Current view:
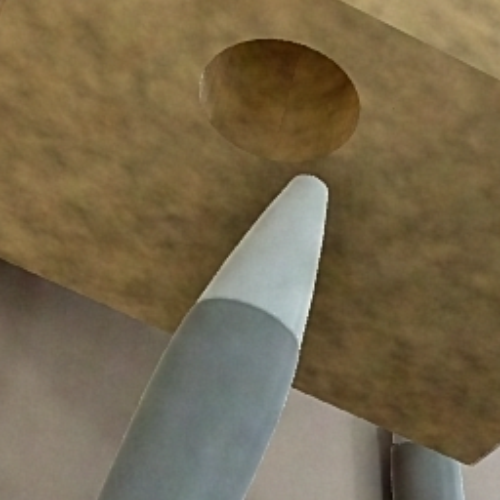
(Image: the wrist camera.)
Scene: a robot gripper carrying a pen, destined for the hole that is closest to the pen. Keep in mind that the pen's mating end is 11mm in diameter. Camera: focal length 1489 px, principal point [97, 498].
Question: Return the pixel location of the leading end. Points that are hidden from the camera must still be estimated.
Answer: [310, 186]
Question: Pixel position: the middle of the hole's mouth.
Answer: [278, 102]
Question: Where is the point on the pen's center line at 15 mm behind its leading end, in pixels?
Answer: [247, 326]
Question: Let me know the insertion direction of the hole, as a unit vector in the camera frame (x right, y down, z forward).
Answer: [0.26, -0.84, 0.48]
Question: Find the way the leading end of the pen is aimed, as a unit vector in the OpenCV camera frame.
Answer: [0.40, -0.85, 0.34]
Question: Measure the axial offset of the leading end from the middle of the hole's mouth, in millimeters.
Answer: 5.2
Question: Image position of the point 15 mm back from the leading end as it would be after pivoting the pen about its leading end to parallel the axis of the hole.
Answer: [275, 321]
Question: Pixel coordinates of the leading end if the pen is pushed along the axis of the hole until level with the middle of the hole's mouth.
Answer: [322, 143]
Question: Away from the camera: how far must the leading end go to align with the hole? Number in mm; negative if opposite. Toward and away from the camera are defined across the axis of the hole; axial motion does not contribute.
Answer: -3.4
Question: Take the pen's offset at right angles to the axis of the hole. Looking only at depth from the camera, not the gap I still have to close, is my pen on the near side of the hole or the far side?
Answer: It's on the far side.
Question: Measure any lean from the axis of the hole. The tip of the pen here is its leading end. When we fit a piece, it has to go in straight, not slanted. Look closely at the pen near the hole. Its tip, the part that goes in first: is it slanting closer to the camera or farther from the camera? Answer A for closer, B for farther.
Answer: A
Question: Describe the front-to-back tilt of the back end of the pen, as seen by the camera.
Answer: Leaning away from the camera
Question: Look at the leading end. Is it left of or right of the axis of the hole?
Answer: right
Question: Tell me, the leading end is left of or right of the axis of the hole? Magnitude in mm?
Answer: 4.6 mm right
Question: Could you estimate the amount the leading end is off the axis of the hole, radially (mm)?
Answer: 5.7
